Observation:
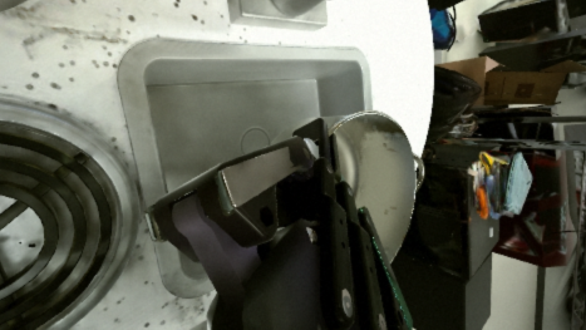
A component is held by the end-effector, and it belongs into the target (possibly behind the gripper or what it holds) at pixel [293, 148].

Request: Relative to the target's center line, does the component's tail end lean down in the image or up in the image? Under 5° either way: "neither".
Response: neither

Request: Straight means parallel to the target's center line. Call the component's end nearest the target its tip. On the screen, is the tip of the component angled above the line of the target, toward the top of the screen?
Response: Yes

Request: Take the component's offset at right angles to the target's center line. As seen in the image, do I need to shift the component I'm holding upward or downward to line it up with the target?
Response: upward

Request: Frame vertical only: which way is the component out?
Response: Toward the bottom

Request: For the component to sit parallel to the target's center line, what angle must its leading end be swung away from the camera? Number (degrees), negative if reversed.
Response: -1
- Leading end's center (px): [307, 186]
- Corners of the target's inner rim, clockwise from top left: [139, 58], [362, 60], [371, 194], [185, 285]
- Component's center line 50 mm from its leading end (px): [352, 201]
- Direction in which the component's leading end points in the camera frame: [-0.61, -0.12, 0.78]
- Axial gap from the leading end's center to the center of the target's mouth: 25 mm
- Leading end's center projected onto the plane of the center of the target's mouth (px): [289, 181]
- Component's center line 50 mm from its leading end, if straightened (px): [354, 198]
